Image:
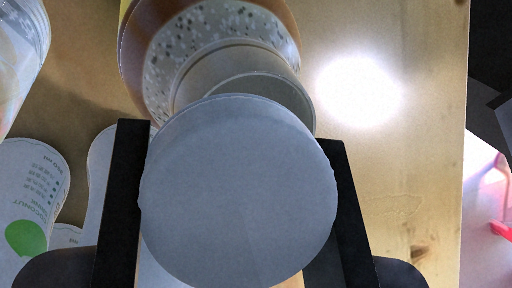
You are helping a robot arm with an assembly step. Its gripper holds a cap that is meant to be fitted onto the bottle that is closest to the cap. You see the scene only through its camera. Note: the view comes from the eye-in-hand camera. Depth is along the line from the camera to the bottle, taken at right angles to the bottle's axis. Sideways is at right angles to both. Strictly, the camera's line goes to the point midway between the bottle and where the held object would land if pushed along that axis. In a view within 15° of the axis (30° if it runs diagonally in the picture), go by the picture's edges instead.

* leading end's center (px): (233, 178)
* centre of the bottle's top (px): (252, 133)
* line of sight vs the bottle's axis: 29.7°
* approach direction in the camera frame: [-0.24, -0.46, 0.86]
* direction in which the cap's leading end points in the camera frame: [-0.15, -0.35, 0.93]
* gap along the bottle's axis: 10 mm
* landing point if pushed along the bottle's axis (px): (225, 157)
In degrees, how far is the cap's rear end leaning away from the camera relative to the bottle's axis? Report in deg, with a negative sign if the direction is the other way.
-8.8
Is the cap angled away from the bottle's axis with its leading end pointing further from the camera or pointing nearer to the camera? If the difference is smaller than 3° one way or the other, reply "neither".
further
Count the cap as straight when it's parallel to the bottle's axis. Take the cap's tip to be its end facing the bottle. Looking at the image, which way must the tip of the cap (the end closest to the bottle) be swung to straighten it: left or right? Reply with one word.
left
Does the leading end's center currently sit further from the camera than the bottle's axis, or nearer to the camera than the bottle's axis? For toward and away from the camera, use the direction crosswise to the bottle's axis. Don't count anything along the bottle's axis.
further
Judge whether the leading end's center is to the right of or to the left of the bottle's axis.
left
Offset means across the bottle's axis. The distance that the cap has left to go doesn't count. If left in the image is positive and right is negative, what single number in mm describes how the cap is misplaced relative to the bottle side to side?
+8 mm
